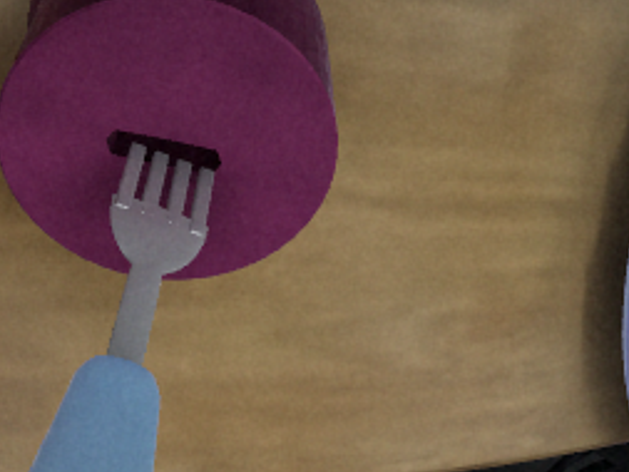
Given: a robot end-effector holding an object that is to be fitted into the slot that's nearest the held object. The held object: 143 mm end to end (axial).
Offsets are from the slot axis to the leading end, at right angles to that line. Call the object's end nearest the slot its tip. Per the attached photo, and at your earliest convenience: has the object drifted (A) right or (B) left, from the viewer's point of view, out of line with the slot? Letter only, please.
A
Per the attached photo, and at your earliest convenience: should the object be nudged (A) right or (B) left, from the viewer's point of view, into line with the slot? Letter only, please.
B
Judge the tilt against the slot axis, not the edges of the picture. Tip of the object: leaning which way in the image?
Right
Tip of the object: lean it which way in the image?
Left
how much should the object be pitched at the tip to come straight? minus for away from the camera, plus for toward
-3°
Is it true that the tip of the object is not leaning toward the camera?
No
